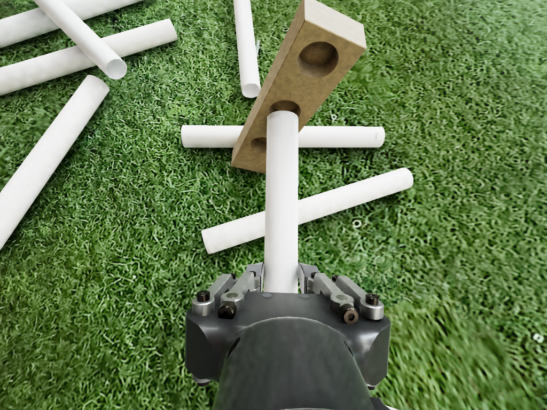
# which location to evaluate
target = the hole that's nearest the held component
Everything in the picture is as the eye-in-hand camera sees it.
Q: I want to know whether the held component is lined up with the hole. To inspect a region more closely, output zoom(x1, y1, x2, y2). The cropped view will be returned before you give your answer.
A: zoom(200, 60, 380, 240)
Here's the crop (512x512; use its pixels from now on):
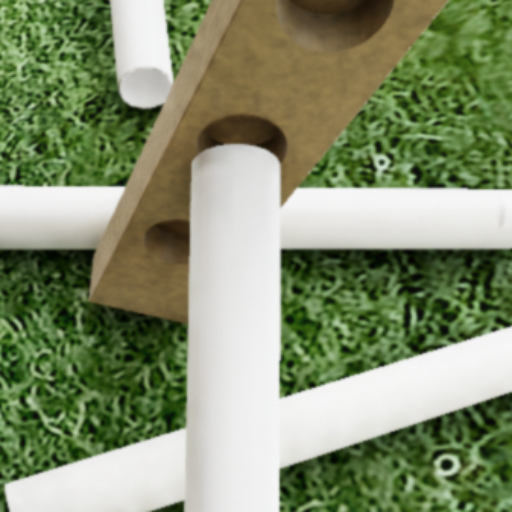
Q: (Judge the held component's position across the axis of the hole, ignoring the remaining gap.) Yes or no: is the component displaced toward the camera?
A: No
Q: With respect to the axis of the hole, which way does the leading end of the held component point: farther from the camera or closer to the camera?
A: Closer
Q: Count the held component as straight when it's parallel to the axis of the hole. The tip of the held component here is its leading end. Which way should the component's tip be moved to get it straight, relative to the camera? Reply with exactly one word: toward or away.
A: away
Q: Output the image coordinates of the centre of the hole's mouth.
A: (241, 148)
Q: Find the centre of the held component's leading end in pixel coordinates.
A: (235, 166)
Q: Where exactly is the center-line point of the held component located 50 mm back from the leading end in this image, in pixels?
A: (234, 310)
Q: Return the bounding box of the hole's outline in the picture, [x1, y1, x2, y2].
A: [196, 114, 287, 179]
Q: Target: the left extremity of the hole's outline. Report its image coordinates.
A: (195, 148)
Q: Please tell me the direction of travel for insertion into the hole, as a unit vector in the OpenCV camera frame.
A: [0.03, -0.93, 0.37]
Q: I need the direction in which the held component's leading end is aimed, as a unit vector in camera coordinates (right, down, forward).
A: [0.02, -0.99, 0.14]
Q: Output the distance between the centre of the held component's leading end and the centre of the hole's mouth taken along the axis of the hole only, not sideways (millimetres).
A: 4 mm
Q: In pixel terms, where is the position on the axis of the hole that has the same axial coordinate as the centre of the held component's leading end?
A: (241, 159)
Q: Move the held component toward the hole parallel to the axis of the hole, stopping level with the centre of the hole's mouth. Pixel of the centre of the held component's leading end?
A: (235, 155)
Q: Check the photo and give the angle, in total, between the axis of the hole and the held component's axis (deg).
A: 14 degrees
